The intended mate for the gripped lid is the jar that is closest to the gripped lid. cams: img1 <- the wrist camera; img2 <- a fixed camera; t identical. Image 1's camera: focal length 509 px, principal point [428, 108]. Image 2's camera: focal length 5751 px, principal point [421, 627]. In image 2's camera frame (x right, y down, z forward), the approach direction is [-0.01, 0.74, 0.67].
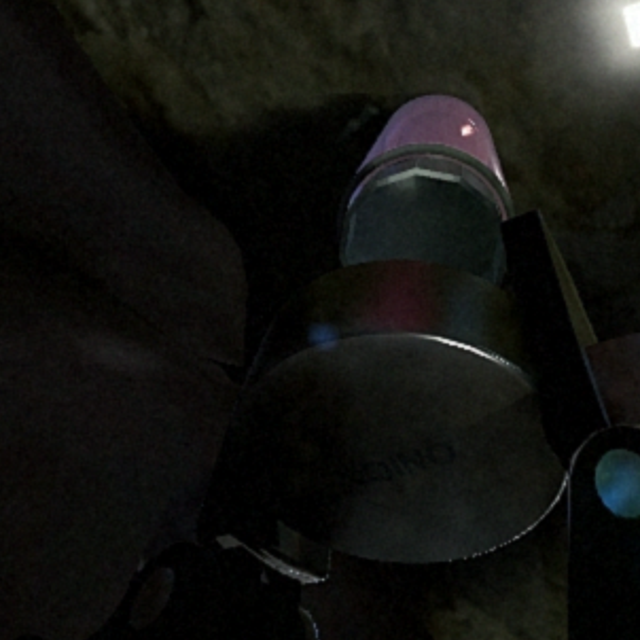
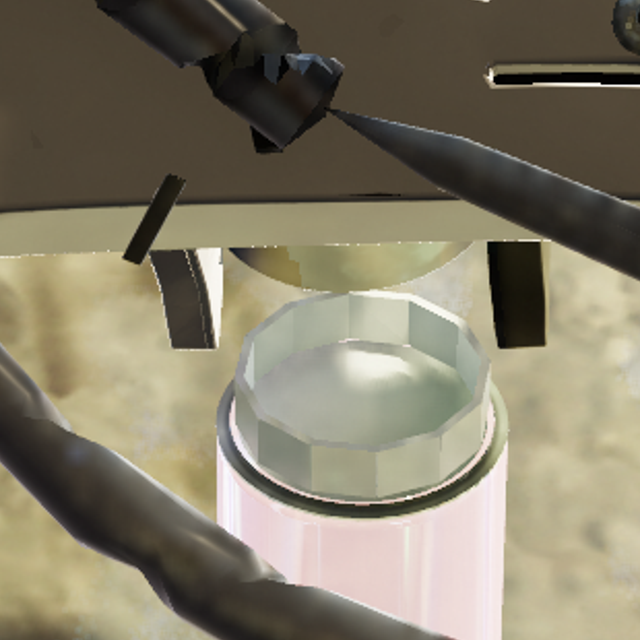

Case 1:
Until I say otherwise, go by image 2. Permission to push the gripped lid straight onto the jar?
Not yet. Tilt the gripped lid's back end 5° right and 10° away from the camera, pivoting on its leading end. Shift the gripped lid 1.4 mm right and 2.0 mm away from the camera. Then guide it straight on.
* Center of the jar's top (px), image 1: [423, 250]
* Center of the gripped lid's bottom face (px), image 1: [406, 377]
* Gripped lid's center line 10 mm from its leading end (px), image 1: [399, 442]
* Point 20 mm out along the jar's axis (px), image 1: [416, 301]
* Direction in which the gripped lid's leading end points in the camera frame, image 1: [0.04, -0.37, 0.93]
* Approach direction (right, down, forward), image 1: [0.05, -0.18, 0.98]
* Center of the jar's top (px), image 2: [362, 368]
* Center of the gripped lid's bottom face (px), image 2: [354, 178]
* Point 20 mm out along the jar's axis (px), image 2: [363, 261]
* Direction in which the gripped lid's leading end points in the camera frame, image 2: [0.07, 0.61, 0.79]
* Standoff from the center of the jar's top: 36.6 mm
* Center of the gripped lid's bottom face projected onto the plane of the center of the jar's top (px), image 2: [352, 377]
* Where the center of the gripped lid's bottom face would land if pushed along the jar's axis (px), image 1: [421, 261]
